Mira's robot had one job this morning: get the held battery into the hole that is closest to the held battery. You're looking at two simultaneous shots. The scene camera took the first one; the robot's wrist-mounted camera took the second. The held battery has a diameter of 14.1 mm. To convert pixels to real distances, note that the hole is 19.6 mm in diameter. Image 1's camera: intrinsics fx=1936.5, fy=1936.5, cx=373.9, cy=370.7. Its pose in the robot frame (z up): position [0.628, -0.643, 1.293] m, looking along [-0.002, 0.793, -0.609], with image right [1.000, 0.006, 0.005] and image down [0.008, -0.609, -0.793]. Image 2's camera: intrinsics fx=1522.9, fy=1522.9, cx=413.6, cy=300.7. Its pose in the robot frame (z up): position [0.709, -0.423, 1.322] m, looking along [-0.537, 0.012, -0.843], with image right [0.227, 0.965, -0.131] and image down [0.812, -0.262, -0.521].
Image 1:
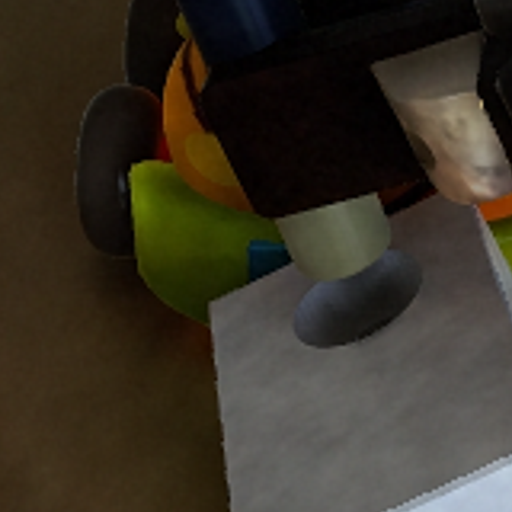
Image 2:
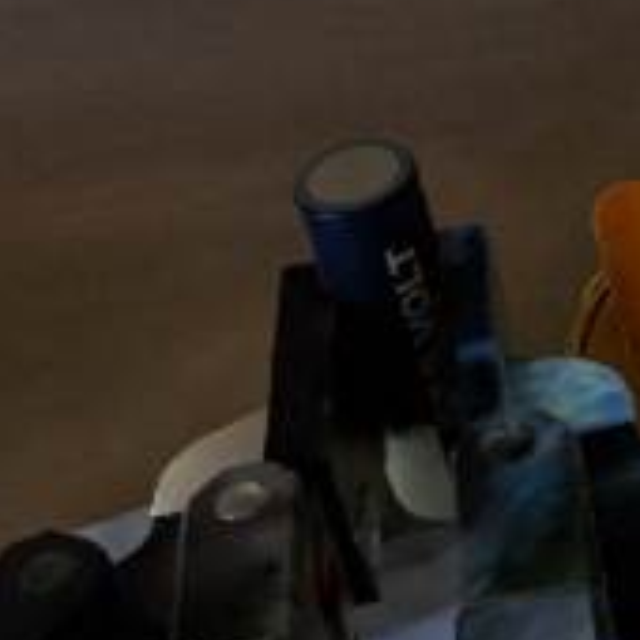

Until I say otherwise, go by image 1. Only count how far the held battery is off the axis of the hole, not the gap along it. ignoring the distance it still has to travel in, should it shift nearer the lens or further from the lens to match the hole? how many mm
nearer the lens, 7 mm
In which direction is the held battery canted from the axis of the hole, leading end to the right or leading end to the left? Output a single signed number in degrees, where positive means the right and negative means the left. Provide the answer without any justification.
-6
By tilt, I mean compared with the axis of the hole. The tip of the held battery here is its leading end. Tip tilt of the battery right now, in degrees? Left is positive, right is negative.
+6°
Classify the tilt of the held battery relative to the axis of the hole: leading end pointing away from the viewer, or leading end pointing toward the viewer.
Away
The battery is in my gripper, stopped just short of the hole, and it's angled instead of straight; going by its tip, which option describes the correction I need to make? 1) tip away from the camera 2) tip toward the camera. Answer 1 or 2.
2
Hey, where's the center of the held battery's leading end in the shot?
(347, 256)
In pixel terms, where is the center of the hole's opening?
(357, 298)
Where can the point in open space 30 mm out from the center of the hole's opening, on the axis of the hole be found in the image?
(256, 123)
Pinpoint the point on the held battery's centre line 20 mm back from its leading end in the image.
(296, 139)
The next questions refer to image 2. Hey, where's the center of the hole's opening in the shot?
(402, 517)
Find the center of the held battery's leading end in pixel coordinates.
(450, 486)
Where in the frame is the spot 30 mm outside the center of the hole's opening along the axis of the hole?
(347, 330)
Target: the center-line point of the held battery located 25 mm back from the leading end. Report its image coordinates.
(406, 344)
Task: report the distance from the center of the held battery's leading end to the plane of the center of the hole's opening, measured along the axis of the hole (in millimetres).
3
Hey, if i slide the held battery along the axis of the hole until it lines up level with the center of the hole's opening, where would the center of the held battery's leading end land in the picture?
(454, 500)
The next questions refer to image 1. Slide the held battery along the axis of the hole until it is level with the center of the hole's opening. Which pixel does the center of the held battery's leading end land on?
(354, 270)
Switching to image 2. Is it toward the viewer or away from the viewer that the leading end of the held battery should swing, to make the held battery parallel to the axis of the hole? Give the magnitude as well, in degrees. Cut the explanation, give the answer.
6° toward
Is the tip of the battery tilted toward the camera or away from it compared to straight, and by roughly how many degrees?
Away from the camera, 6°
